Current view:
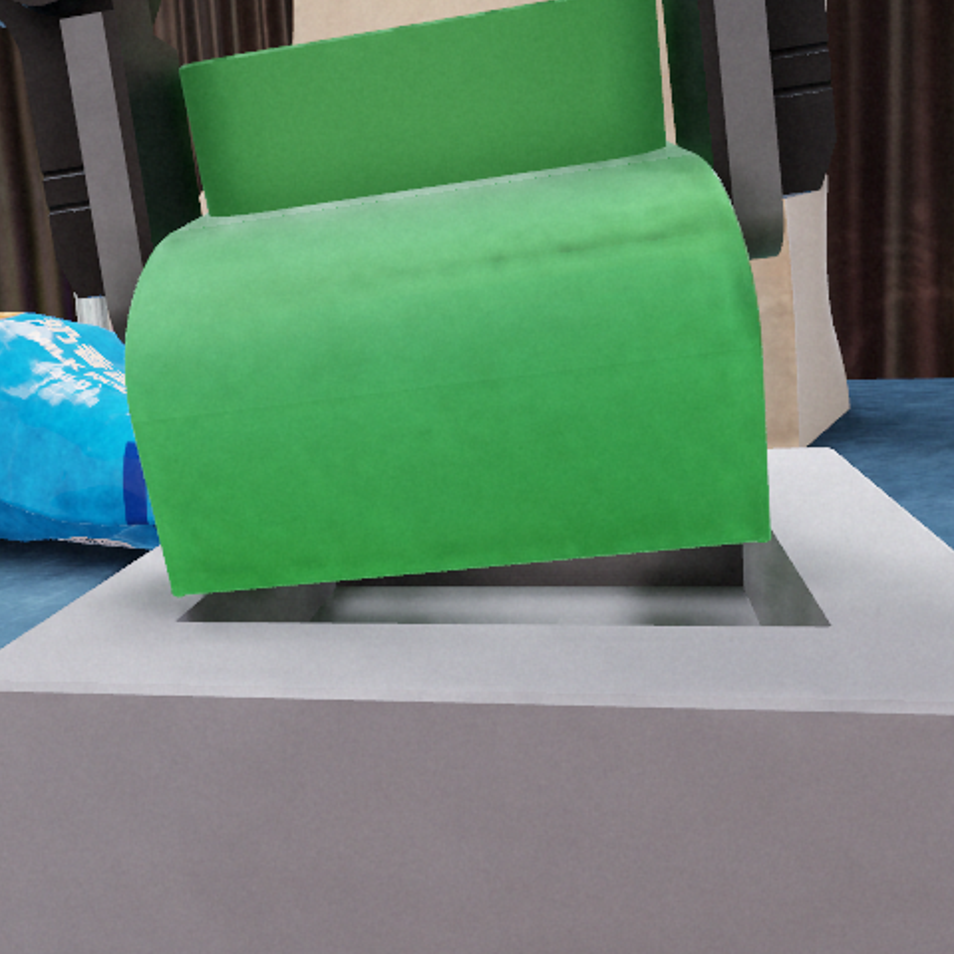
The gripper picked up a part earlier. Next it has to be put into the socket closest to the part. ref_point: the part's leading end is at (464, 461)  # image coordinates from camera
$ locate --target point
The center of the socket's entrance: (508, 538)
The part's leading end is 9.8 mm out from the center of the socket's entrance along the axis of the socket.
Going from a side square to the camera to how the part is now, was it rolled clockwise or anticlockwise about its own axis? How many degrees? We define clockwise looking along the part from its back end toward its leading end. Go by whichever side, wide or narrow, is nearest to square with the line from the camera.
4° clockwise
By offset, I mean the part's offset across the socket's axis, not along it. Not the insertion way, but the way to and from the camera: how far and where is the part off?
3.2 mm too far from the camera
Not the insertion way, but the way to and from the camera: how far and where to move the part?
3.2 mm closer to the camera
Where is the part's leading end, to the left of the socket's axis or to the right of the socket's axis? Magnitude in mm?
5.1 mm left
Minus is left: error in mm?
-5.1 mm
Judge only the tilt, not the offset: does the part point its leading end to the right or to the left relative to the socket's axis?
Right
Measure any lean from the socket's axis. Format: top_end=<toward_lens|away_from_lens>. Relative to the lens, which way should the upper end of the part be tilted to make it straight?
top_end=away_from_lens
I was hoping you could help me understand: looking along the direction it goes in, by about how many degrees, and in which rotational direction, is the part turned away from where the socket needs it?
5° counterclockwise
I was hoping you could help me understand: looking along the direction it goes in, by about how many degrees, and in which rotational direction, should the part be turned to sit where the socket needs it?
5° clockwise
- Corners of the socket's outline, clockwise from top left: (174, 622), (329, 489), (740, 479), (832, 627)
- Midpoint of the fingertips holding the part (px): (439, 286)
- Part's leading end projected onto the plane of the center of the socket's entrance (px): (469, 533)
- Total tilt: 11°
